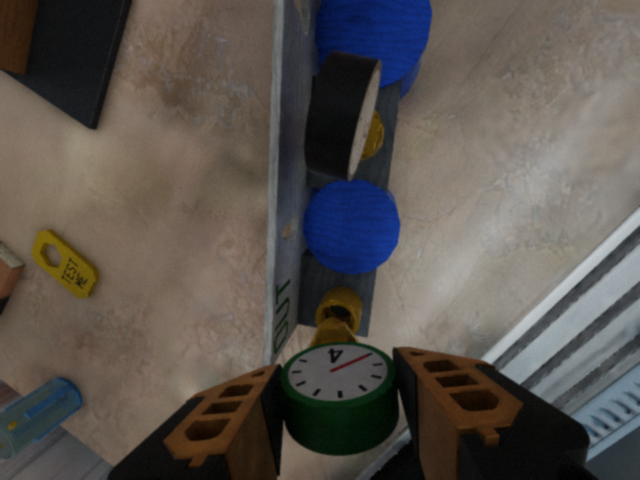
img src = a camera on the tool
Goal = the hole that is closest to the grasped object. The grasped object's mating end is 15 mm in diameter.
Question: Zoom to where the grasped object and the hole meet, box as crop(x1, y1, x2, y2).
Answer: crop(260, 280, 380, 400)
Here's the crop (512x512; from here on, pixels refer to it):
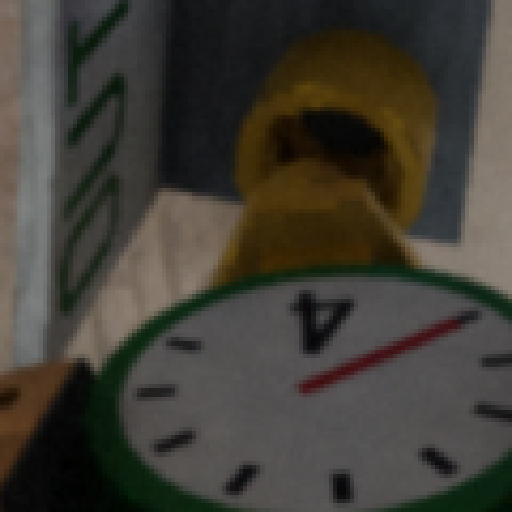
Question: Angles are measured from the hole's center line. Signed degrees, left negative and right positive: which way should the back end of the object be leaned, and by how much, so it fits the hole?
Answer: -11°
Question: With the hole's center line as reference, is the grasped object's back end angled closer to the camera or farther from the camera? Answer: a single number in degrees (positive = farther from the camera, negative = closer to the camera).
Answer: -11
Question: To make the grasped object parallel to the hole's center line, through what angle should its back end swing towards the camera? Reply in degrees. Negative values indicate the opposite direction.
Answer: -11
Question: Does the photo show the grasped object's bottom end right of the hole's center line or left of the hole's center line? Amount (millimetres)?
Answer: 1 mm left
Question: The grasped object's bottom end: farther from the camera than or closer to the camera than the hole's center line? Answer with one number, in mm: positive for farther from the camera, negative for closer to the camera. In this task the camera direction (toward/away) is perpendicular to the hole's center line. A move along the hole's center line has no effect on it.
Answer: 1
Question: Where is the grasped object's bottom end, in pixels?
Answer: (308, 203)
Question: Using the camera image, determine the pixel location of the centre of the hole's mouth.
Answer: (327, 175)
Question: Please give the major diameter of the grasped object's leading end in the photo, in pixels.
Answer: 99
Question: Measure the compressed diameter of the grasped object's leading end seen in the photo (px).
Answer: 94
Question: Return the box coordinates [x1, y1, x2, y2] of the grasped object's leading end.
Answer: [258, 155, 357, 250]
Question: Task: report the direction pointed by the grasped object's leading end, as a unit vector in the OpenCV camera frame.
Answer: [0.00, -0.11, 0.99]
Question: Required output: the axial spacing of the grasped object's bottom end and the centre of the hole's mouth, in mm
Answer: 8
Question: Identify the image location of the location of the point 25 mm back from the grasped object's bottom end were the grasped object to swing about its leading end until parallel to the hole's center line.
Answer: (271, 304)
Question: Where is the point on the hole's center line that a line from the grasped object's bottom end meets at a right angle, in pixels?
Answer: (318, 202)
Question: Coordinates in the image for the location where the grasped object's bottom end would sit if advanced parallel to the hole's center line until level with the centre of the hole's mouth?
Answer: (317, 176)
